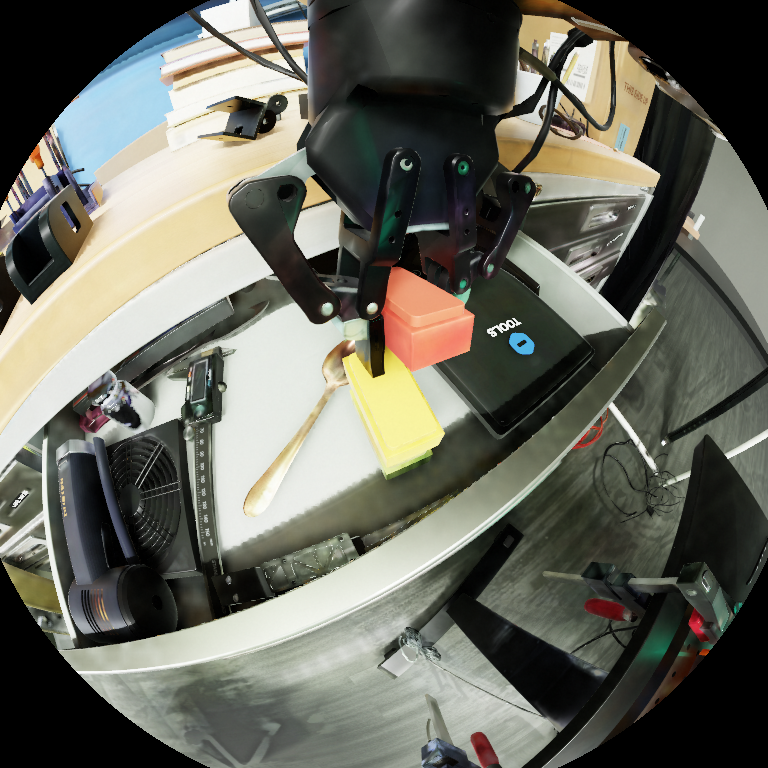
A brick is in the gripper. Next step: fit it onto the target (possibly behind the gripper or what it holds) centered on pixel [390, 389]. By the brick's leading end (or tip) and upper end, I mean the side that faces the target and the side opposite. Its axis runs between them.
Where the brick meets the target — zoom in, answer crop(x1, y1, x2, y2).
crop(250, 270, 560, 580)
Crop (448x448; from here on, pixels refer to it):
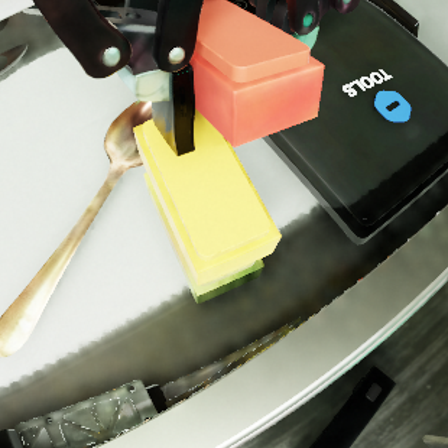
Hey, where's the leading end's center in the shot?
(225, 85)
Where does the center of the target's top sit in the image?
(202, 172)
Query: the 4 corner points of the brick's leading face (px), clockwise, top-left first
(149, 62), (219, 43), (318, 117), (233, 148)
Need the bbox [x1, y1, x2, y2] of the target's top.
[138, 100, 275, 260]
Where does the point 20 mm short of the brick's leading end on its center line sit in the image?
(224, 34)
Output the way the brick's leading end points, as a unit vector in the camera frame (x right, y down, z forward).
[0.05, 0.75, 0.66]
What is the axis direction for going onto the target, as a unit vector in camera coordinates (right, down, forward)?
[0.01, 0.49, 0.87]
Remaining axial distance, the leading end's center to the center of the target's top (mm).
16.8 mm
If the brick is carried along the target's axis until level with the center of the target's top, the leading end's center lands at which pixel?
(222, 113)
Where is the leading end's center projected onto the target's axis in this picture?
(203, 147)
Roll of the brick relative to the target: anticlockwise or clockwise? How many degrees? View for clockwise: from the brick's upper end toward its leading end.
Anticlockwise, 4°
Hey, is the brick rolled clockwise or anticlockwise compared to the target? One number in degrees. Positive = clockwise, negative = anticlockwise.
-4
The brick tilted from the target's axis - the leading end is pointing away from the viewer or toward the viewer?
Toward
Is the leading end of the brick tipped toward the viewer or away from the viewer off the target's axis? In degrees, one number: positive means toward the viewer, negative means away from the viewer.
19
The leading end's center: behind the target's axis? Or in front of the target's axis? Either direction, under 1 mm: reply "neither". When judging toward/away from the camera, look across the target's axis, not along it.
Behind
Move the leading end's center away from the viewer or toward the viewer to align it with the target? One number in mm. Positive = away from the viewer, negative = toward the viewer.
-26.2
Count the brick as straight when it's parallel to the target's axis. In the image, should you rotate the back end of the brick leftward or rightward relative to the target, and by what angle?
Rightward, 4°
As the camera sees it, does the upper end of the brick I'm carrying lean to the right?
No
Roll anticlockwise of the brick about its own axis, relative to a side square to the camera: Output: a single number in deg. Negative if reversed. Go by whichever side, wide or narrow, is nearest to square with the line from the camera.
31
